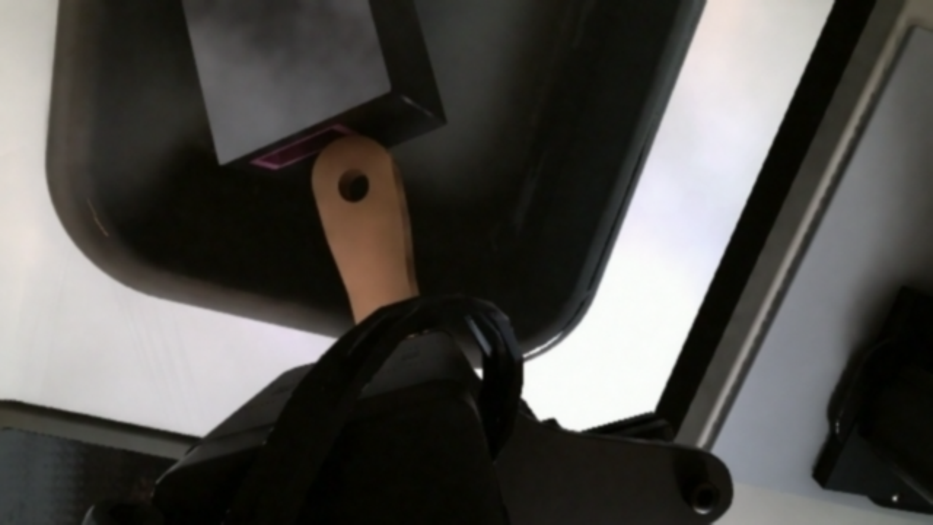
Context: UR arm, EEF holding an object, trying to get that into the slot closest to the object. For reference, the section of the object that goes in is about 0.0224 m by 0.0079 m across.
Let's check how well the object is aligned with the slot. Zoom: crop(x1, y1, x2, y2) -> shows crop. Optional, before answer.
crop(150, 20, 500, 370)
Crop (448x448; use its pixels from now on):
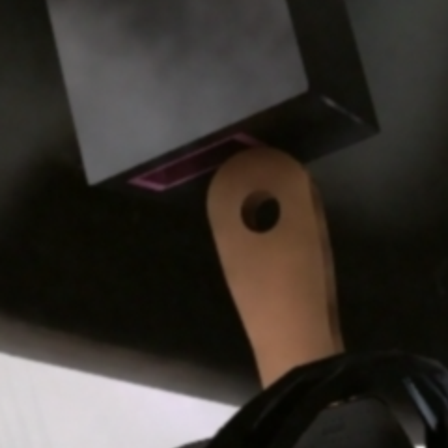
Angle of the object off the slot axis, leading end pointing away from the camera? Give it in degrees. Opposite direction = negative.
1
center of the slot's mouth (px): (198, 163)
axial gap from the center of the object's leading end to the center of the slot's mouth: 1 mm
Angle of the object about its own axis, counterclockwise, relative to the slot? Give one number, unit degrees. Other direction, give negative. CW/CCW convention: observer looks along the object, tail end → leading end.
-10
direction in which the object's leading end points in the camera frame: [-0.26, -0.96, 0.13]
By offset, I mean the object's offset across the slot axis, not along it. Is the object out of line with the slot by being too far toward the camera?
Yes
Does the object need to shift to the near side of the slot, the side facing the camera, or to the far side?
far
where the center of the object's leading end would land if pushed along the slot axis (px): (250, 148)
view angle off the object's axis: 69°
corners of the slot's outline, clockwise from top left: (138, 178), (232, 138), (257, 148), (166, 186)
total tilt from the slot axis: 1°
